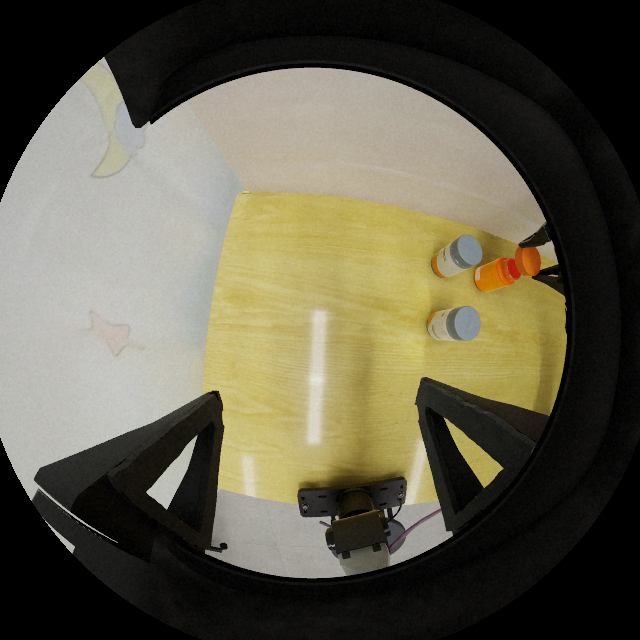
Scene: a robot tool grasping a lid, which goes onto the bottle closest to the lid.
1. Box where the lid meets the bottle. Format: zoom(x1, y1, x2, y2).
zoom(460, 200, 560, 300)
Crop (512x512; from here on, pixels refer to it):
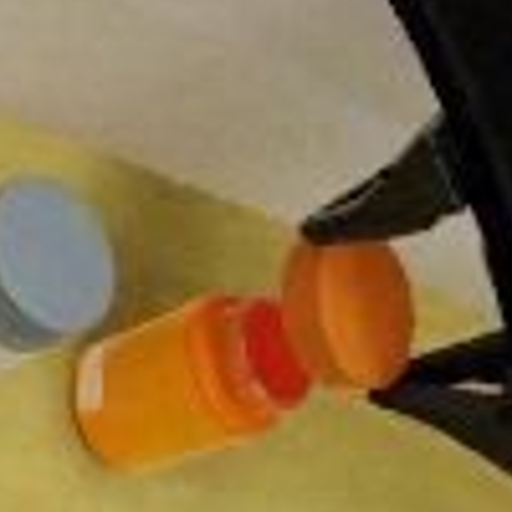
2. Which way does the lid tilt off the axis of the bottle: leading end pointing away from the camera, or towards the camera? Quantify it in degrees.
6 degrees away
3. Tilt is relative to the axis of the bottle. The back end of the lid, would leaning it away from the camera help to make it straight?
Yes
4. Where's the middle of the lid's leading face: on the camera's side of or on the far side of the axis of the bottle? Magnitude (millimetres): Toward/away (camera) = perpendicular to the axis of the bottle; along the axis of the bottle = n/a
Hard to tell from this view: probably between 12 mm to the camera's side and 1 mm to the far side. I'd look again from closer, or from another side.
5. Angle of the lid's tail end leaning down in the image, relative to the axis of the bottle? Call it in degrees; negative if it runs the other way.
10
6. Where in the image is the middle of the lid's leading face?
[330, 310]
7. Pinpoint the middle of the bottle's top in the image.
[277, 351]
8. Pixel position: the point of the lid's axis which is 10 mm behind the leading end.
[352, 308]
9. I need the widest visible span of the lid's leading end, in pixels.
162
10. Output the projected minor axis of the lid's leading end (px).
94
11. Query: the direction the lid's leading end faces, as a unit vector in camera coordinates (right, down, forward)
[0.03, -0.13, 0.99]
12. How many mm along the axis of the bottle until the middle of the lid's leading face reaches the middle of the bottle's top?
32 mm
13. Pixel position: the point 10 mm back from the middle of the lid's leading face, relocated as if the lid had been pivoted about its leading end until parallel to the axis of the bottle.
[352, 301]
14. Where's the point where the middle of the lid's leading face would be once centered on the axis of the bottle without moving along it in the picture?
[342, 327]
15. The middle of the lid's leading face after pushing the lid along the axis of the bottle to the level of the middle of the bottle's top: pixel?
[265, 334]
